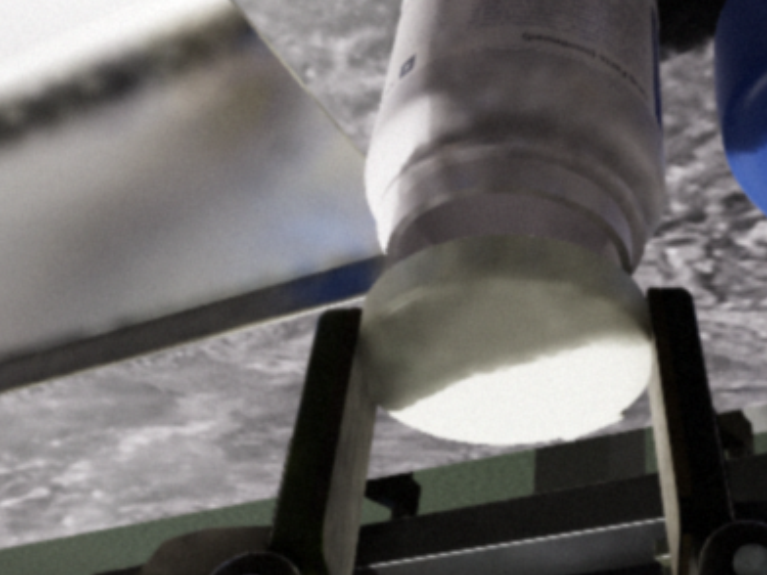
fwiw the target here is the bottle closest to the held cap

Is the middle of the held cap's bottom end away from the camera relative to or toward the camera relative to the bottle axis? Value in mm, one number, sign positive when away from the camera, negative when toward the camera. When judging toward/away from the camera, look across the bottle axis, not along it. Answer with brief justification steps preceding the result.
Leading end at (505, 328), bottle at (508, 270)
Gap along the axis ≈ 7.4 mm
Pushed straight on, it lands at (509, 288)
Its miss has a component of 18.2 px away from the camera
Scale that way ≈ 4.03 px/mm
Offset = 18.2 / 4.03 = 4.5 mm
Answer: 4.5

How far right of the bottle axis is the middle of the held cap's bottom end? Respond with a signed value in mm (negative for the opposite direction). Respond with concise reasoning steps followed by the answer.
Leading end at (505, 328), bottle at (508, 270)
Gap along the axis ≈ 7.4 mm
Pushed straight on, it lands at (509, 288)
Its miss has a component of 2.5 px right
Scale that way ≈ 6.56 px/mm
Offset = 2.5 / 6.56 = 0.4 mm
Answer: 0.4

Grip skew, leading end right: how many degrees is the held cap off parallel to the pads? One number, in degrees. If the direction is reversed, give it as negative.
0

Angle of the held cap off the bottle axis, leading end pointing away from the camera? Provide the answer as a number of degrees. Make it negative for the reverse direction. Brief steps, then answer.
If it were straight, the held cap would be seen about 55° from end-on
It's seen about 54° from end-on
Its back end leans 55 - 54 = 1° toward the camera, so its leading end points away from the camera
Answer: 1

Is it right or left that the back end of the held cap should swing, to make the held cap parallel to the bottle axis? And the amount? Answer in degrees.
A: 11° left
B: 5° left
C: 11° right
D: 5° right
B

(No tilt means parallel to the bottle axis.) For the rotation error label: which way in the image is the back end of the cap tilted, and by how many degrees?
Right, 5°
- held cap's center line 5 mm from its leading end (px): (505, 355)
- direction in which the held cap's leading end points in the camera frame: [-0.02, -0.74, 0.68]
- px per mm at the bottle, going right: 6.6
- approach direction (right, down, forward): [0.06, -0.74, 0.67]
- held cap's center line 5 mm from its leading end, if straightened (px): (502, 356)
